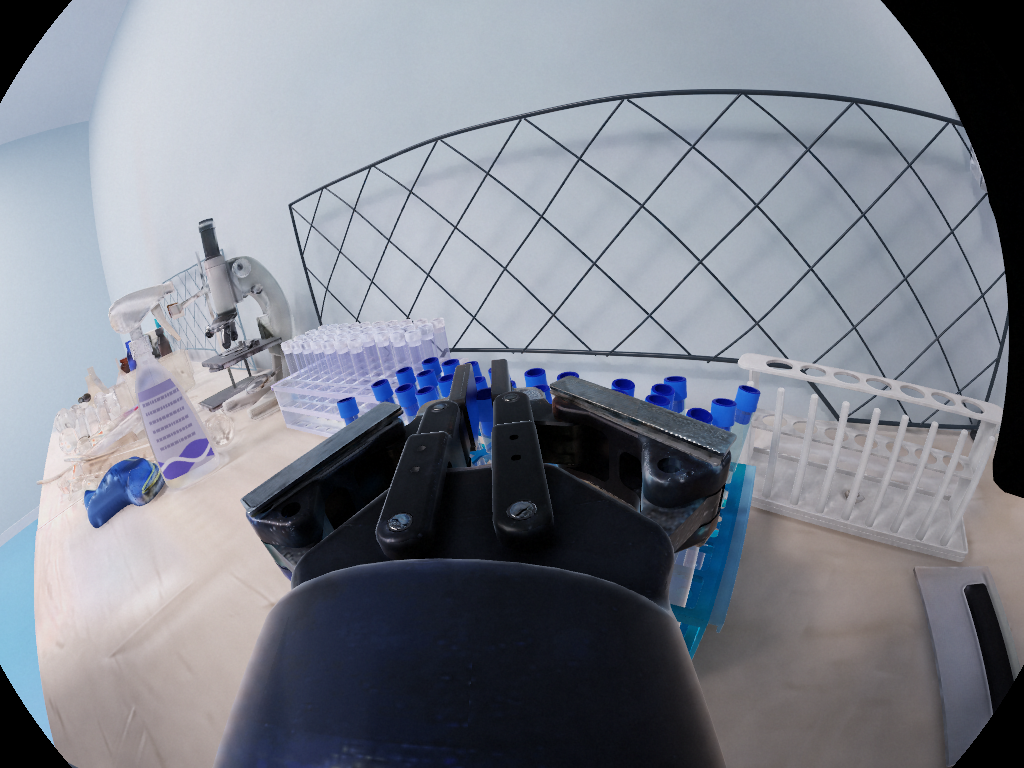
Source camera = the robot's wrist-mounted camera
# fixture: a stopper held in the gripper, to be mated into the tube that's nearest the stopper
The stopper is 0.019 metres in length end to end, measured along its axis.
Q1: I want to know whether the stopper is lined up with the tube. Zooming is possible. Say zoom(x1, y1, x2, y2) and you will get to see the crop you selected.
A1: zoom(430, 370, 560, 500)
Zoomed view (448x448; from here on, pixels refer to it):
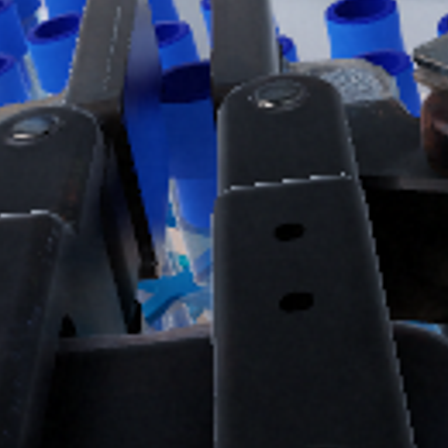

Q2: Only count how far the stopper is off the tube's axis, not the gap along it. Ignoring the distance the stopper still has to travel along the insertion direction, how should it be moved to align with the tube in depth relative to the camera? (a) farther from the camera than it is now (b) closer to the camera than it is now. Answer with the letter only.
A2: b

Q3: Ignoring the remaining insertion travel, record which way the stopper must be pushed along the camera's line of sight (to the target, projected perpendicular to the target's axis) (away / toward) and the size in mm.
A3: Toward, 4.1 mm
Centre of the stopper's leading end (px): [219, 211]
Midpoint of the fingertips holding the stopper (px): [189, 42]
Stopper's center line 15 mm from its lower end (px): [199, 108]
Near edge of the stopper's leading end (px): [223, 229]
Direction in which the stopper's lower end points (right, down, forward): [0.15, 0.92, 0.37]
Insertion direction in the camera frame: [0.13, 0.91, 0.39]
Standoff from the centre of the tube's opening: 12.6 mm
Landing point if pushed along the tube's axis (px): [233, 291]
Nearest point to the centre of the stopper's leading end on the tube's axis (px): [191, 232]
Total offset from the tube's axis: 5.8 mm
